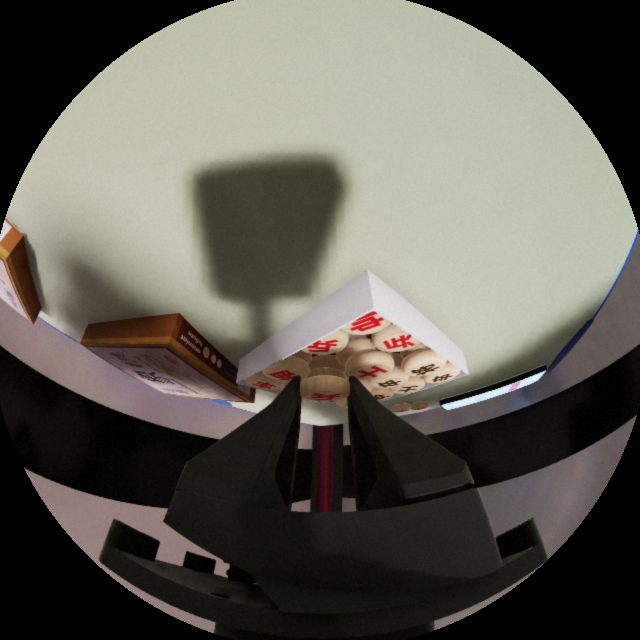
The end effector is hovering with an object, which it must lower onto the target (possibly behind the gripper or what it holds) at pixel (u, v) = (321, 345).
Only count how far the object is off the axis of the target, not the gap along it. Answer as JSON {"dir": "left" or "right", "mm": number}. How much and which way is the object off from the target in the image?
{"dir": "right", "mm": 2.0}
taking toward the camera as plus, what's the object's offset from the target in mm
-14.6 mm
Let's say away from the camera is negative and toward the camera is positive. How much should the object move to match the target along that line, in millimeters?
+14.6 mm
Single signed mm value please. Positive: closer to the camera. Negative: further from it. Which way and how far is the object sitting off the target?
-14.6
